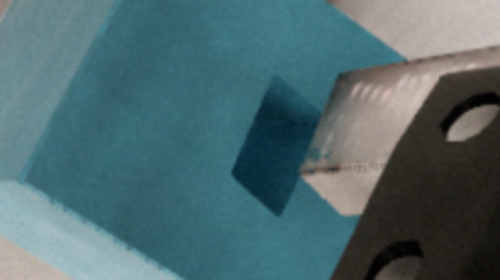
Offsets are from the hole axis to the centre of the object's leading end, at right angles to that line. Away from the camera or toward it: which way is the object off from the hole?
toward

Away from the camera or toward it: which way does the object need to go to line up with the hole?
away

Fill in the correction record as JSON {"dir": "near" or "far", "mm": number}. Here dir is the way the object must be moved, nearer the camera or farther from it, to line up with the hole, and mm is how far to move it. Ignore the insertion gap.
{"dir": "far", "mm": 5}

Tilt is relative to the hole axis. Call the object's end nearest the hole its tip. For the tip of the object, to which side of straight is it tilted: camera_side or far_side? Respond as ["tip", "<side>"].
["tip", "camera_side"]
